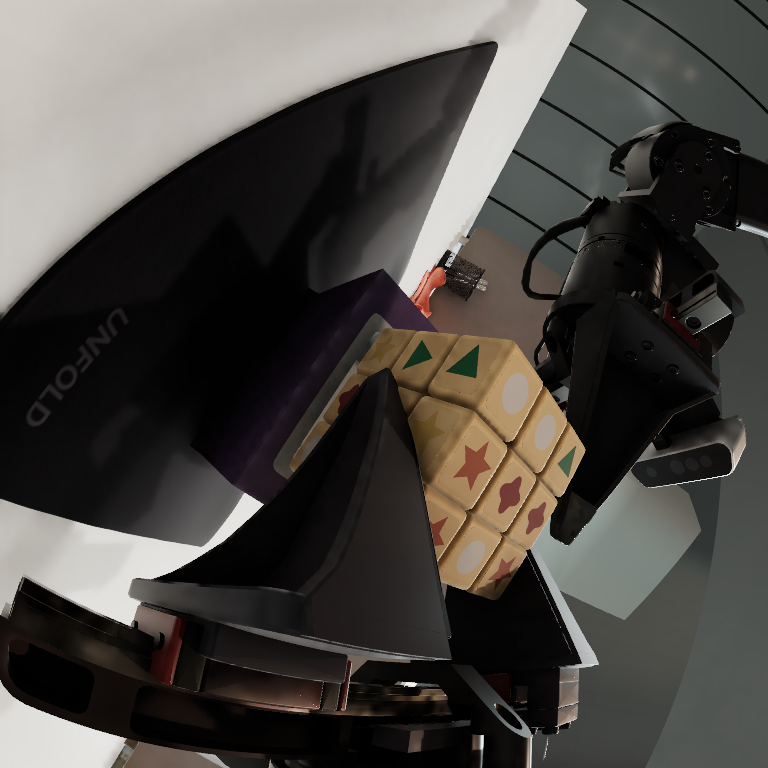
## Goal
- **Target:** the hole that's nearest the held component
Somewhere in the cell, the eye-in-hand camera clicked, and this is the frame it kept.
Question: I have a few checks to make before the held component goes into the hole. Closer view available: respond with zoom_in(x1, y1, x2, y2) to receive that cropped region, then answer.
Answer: zoom_in(260, 180, 650, 570)
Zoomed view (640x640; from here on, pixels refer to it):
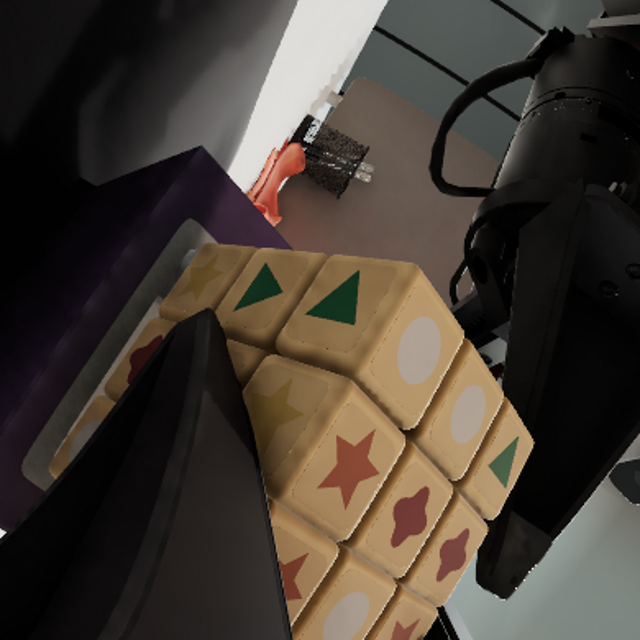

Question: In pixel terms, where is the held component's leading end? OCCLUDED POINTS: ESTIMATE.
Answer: (213, 419)

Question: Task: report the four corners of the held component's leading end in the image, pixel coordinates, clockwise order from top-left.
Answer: (203, 239), (345, 381), (222, 568), (42, 466)

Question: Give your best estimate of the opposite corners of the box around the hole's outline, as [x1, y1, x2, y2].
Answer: [47, 244, 329, 580]

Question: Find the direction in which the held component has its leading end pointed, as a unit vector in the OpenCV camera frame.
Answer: [-0.52, -0.17, 0.84]

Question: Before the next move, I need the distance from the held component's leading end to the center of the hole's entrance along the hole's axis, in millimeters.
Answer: 7.1 mm

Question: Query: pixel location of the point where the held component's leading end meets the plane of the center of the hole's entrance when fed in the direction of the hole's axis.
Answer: (195, 416)

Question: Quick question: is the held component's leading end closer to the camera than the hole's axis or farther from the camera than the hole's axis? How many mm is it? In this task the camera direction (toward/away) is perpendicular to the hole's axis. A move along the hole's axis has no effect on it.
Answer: closer, 4.8 mm

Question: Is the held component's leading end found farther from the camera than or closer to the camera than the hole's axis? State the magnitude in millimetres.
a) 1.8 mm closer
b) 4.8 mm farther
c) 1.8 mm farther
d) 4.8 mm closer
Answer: d

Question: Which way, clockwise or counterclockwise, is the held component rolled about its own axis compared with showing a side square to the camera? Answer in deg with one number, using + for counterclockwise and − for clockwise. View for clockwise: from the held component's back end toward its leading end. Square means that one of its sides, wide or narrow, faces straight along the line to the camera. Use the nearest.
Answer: -8.3

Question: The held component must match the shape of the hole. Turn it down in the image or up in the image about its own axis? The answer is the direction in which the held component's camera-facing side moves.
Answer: up

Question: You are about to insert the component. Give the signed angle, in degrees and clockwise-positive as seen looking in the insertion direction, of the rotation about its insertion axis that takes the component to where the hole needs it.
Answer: +2.9°

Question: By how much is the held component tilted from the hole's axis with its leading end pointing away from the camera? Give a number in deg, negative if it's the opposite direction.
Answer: +2.4

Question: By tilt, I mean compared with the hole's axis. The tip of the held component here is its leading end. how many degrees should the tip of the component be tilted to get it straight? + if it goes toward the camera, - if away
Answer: +2.4°

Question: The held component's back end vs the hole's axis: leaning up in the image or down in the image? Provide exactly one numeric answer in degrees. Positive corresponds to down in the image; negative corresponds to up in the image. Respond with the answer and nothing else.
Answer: +10.0

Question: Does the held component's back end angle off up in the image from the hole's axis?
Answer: no
